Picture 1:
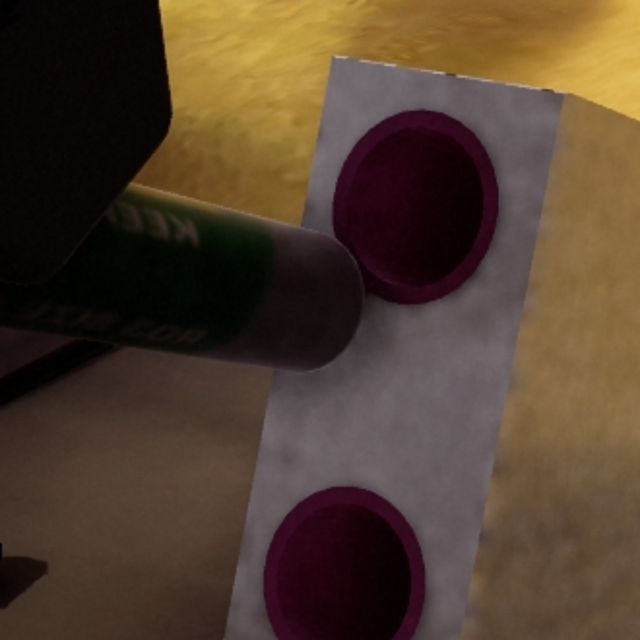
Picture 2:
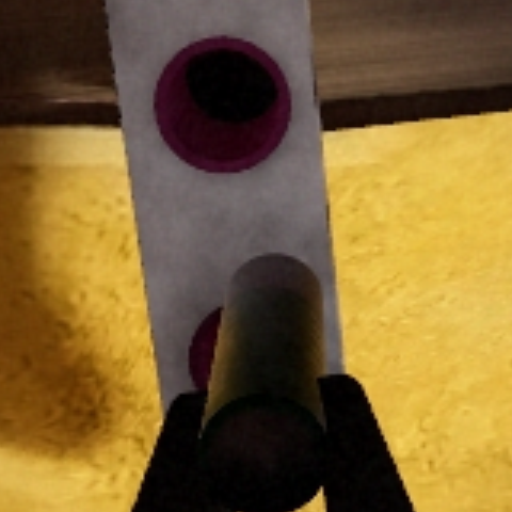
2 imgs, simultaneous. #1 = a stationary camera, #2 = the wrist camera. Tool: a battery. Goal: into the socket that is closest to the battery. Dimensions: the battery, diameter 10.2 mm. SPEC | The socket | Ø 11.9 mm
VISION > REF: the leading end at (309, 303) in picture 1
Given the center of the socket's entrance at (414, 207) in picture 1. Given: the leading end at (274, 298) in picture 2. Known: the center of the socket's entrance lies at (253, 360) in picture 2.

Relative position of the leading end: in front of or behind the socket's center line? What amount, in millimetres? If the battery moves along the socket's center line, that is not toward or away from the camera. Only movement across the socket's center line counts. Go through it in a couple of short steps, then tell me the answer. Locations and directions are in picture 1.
Picture 1: leading end at (309, 303), socket at (414, 207)
Picture 2: leading end at (274, 298), socket at (253, 360)
Let g be the gap along the axis, d the offset away from picture 1's camera, and s the offset downward in picture 1
s ≈ 8.5 mm
In picture 1 it looks 5.4 mm out along the axis: 0.59 g + 0.8 d - 0.04 s = 5.4
In picture 2 it looks 1.5 mm across the axis (right is positive): 0.98 d - 0.2 s = 1.5
Solving: g = 5.3 mm, d = 3.3 mm
Final answer: Behind, 3.3 mm
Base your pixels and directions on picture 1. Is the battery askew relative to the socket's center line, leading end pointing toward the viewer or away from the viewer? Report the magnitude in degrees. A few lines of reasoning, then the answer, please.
If it were straight, the battery would be seen about 38° from end-on
It's seen about 38° from end-on
Its rear end leans 38 - 38 = 0°
Final answer: 0°
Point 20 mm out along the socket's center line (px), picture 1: (228, 156)
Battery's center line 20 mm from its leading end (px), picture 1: (104, 260)
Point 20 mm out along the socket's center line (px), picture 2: (246, 425)
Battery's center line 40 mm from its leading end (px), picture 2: (264, 444)
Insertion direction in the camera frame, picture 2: [0.04, -0.29, 0.96]
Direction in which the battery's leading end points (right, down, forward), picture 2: [0.04, -0.31, 0.95]
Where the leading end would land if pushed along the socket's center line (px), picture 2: (275, 285)
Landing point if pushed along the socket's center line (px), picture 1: (355, 311)
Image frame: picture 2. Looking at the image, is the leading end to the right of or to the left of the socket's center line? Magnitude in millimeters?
Right, 1.6 mm
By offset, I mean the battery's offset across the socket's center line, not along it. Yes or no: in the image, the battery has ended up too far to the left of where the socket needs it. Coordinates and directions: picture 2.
No
